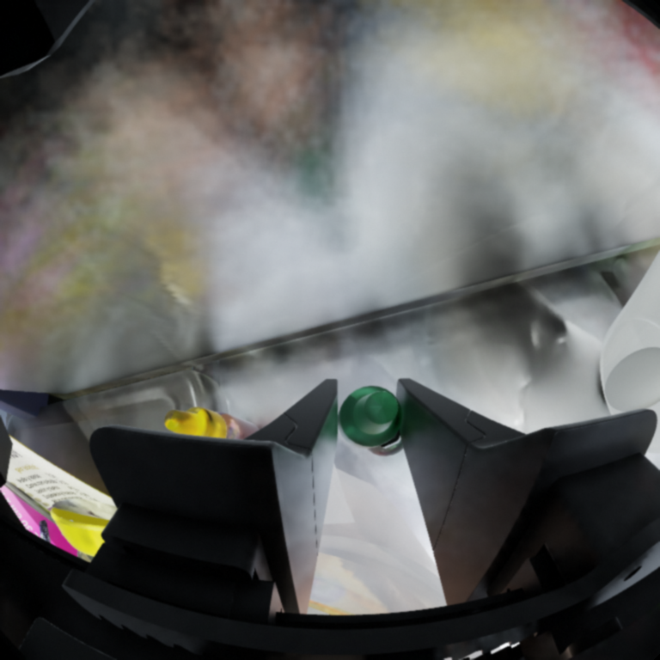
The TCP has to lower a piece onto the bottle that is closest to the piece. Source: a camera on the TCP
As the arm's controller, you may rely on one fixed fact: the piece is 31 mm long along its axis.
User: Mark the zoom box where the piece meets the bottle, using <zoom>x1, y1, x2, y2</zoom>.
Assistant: <zoom>310, 340, 460, 490</zoom>
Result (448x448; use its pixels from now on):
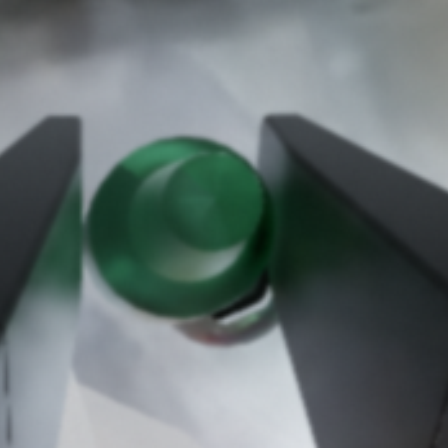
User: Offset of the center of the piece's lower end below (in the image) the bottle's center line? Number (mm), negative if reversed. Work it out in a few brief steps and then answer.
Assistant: Leading end at (167, 239), bottle at (216, 258)
Gap along the axis ≈ 11.4 mm
Pushed straight on, it lands at (181, 250)
Its miss has a component of 9.5 px toward the top of the picture
Scale that way ≈ 7.66 px/mm
Offset = 9.5 / 7.66 = 1.2 mm
Final answer: -1.2
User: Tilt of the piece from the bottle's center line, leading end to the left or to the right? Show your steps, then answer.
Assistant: Leading end at (167, 239)
30 mm back along its center line: (197, 195)
If it were straight, that would be at (116, 196)
The difference has a component of 79.5 px to the right
At about 11.35 px/mm, that's 79.5 / 11.35 = 7.0 mm
Its rear end leans asin(7.0 / 30) = 13° that way, so its leading end points to the left
Final answer: left
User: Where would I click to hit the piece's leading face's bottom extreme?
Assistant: (169, 326)
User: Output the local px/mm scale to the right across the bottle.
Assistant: 7.8
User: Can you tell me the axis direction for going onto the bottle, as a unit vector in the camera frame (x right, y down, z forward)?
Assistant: [0.26, 0.39, 0.88]
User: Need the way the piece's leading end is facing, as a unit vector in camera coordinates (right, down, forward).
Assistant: [0.02, 0.40, 0.92]
